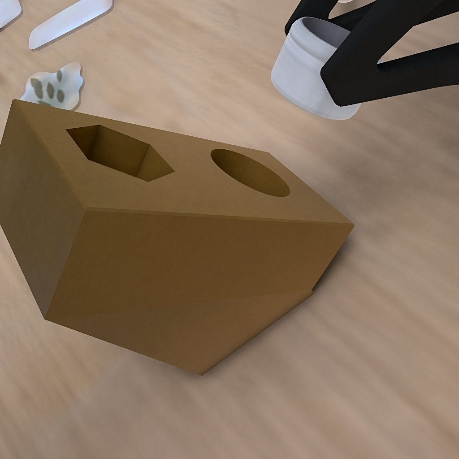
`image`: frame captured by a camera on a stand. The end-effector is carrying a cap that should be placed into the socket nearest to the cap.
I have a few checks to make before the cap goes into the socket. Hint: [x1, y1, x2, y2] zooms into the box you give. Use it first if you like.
[160, 0, 440, 280]
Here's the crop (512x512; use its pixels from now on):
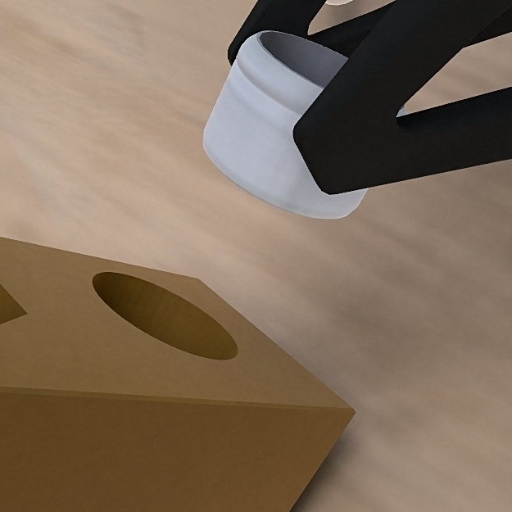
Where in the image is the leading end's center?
(275, 177)
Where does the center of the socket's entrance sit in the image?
(166, 314)
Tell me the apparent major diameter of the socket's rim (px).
163 px
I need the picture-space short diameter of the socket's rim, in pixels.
48 px
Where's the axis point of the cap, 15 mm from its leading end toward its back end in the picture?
(313, 104)
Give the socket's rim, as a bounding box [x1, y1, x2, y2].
[92, 272, 238, 360]
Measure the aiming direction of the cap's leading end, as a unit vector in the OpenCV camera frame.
[-0.35, 0.72, 0.61]
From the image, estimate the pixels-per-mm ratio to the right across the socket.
4.7
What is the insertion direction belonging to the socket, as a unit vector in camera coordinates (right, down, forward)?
[-0.43, 0.80, 0.41]
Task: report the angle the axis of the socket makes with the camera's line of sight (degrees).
73°
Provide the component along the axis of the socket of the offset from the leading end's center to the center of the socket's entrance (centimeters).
3.60 cm
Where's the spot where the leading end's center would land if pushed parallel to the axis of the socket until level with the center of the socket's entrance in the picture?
(189, 335)
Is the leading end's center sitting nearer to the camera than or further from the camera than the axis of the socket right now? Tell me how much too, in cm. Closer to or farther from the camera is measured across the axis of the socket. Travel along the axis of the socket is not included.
Nearer, 0.53 cm
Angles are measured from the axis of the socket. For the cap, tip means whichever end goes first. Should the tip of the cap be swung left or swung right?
It should be swung left.
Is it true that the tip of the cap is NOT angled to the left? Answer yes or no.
yes
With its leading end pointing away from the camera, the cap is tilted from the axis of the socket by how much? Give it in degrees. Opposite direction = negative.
13
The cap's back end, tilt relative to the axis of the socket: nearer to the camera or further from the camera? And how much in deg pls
Nearer, 13°
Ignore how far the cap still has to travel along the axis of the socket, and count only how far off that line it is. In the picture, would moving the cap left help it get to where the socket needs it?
Yes
